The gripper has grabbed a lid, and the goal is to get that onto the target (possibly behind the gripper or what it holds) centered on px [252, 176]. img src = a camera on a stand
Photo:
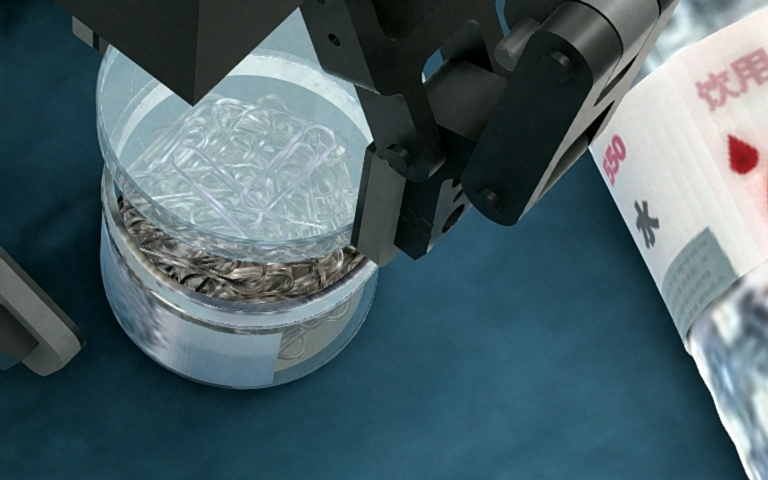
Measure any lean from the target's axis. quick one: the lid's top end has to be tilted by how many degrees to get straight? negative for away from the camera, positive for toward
+6°
